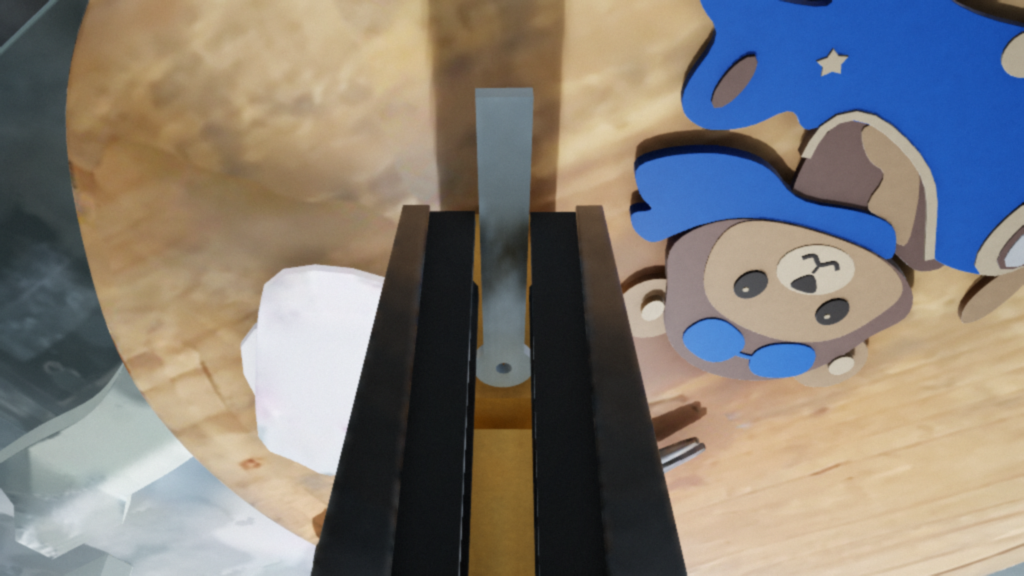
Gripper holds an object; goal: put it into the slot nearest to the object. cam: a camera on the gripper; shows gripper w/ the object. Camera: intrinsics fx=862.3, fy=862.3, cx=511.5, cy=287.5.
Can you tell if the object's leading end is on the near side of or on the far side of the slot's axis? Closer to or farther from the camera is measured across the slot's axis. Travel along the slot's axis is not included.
Far side
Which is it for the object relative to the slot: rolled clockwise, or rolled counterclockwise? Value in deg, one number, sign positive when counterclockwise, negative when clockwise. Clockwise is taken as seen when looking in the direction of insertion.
2
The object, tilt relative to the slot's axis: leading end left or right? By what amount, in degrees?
0°
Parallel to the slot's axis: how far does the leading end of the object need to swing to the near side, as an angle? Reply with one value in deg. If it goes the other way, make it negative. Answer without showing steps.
1
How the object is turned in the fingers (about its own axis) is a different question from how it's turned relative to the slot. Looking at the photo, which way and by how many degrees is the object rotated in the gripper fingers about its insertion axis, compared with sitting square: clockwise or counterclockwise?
counterclockwise, 2°
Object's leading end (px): (503, 382)
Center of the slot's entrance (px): (502, 413)
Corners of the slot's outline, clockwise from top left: (460, 398), (543, 398), (544, 429), (459, 429)
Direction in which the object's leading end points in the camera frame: [-0.01, 0.71, 0.70]
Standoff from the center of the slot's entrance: 7.3 mm
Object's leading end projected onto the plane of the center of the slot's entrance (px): (503, 405)
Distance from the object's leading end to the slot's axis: 2.0 mm
